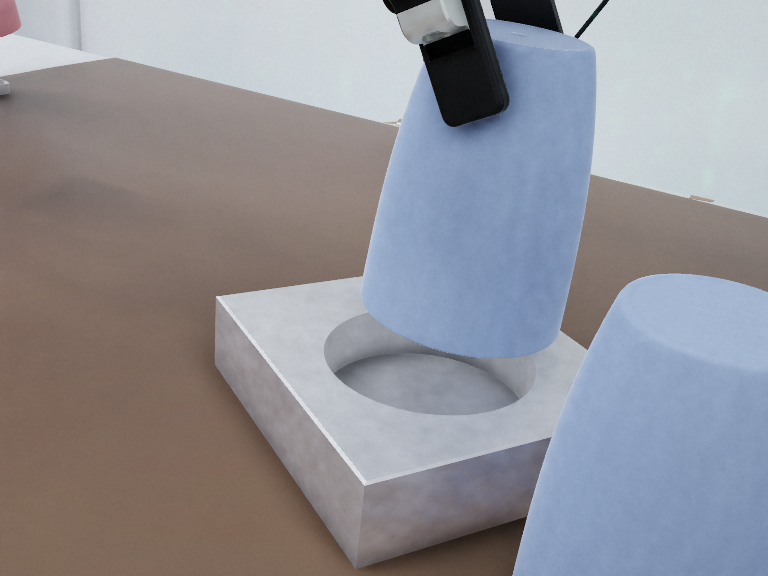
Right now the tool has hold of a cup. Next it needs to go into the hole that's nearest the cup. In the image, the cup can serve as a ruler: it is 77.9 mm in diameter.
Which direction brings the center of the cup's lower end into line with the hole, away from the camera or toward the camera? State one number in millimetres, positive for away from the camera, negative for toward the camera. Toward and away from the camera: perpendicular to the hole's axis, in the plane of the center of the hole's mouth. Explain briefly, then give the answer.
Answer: Leading end at (459, 307), hole at (430, 356)
Gap along the axis ≈ 16.3 mm
Pushed straight in, it lands at (454, 344)
Its miss has a component of 14.8 px away from the camera
Scale that way ≈ 1.23 px/mm
Offset = 14.8 / 1.23 = 12.0 mm
Answer: -12.0

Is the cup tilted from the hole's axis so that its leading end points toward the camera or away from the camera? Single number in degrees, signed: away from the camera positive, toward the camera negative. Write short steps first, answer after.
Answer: If it were straight, the cup would be seen about 64° from end-on
It's seen about 65° from end-on
Its top leans 65 - 64 = 1° away from the camera, so its leading end points toward the camera
Answer: -1

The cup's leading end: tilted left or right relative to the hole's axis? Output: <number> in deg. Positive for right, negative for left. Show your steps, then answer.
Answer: Leading end at (459, 307)
50 mm back along its center line: (486, 185)
If it were straight, that would be at (477, 184)
The difference has a component of 8.7 px right
At about 2.76 px/mm, that's 8.7 / 2.76 = 3.2 mm
Its top leans asin(3.2 / 50) = 4° that way, so its leading end points left
Answer: -4
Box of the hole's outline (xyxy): [324, 307, 535, 415]
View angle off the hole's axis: 61 deg
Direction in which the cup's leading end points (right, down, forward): [-0.16, 0.89, 0.42]
